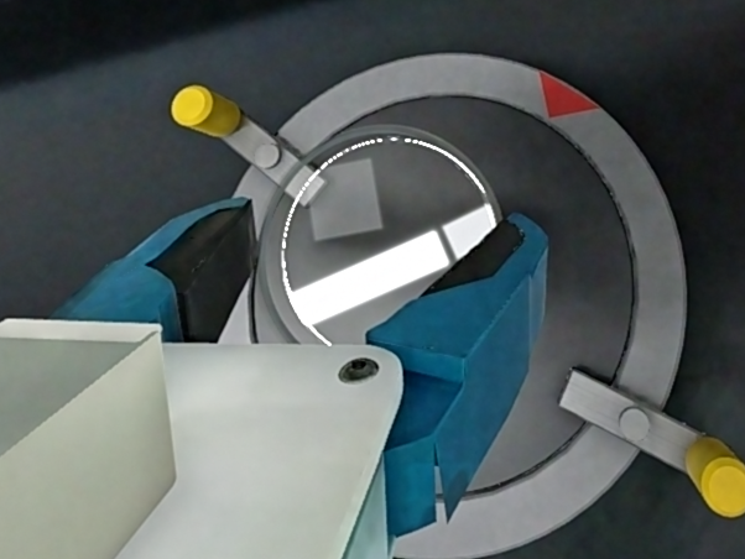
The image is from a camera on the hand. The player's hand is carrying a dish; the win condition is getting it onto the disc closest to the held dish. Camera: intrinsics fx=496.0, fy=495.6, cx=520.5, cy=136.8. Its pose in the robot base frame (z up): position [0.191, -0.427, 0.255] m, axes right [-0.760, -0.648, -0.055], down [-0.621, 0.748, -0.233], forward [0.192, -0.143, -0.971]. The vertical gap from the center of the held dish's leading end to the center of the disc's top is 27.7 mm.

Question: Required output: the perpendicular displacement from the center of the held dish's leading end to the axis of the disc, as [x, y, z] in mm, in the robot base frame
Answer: [-19.8, -0.3, 0.0]

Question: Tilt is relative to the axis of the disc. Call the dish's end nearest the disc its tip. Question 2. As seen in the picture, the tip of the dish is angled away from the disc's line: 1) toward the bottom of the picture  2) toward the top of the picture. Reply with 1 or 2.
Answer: 2

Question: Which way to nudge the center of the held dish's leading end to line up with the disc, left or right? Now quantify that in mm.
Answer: right, 15 mm

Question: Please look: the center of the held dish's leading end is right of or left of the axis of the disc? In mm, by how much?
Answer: left, 15 mm

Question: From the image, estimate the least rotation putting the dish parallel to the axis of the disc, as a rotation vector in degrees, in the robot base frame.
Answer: [5, 2, 0]

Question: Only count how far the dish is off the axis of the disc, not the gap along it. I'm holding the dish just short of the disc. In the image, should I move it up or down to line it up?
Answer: down

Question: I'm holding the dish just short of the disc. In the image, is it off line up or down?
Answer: up

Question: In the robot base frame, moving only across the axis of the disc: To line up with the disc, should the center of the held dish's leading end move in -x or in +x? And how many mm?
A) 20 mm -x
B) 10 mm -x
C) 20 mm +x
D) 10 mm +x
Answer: A

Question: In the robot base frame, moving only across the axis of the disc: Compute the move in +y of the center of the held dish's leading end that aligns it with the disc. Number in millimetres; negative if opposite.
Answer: 0
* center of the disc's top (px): (440, 277)
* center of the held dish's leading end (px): (388, 247)
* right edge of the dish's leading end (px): (500, 247)
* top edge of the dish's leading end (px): (392, 135)
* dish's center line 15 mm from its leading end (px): (374, 250)
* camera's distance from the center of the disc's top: 23.1 cm
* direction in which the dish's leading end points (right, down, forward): [0.08, 0.14, 0.99]
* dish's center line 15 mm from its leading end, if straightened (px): (375, 246)
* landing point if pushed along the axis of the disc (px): (407, 248)
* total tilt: 5°
